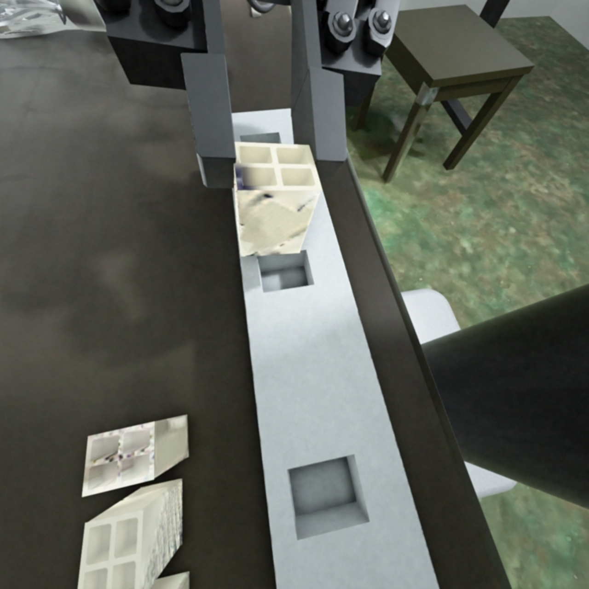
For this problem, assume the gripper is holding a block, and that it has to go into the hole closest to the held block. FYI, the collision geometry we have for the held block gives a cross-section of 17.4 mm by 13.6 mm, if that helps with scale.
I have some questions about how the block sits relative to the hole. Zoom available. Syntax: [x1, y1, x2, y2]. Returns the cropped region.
[180, 150, 380, 350]
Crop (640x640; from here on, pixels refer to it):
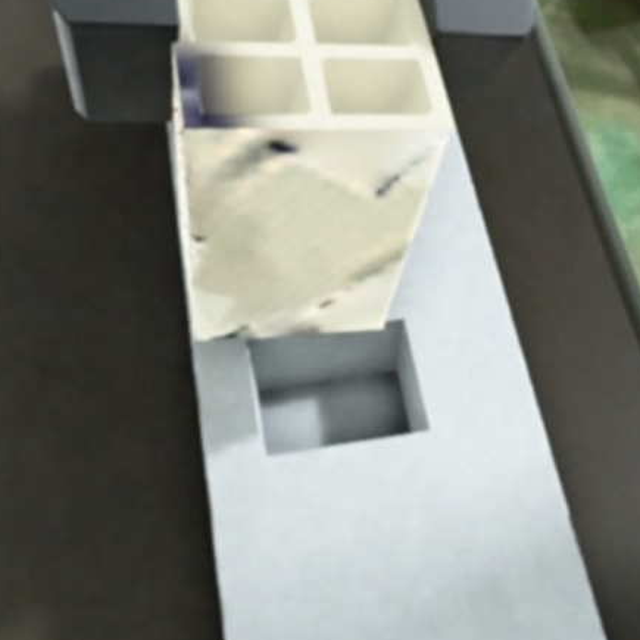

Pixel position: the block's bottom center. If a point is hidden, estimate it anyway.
(281, 272)

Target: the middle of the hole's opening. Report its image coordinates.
(336, 384)

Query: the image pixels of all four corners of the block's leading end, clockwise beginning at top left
(180, 217), (358, 212), (384, 328), (194, 340)

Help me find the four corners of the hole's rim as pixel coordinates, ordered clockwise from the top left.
(245, 340), (404, 318), (430, 430), (262, 456)

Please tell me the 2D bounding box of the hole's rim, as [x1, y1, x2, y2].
[245, 318, 430, 456]

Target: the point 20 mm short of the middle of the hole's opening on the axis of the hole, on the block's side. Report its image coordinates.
(334, 273)

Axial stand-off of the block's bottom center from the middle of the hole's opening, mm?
13.8 mm

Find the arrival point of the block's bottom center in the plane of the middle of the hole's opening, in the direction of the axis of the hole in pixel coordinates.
(290, 348)

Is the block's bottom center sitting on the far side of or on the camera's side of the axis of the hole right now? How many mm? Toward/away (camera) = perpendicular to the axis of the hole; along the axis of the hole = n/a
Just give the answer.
Far side, 4.9 mm

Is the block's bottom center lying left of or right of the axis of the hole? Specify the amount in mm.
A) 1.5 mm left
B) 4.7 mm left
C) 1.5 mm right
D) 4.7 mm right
B

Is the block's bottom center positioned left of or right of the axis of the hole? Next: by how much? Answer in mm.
Left, 4.7 mm

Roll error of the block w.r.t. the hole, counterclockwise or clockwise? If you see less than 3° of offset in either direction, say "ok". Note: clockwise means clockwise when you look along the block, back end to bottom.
ok

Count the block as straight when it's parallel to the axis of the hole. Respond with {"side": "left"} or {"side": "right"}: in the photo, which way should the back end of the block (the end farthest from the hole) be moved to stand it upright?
{"side": "left"}

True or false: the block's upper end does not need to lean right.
true
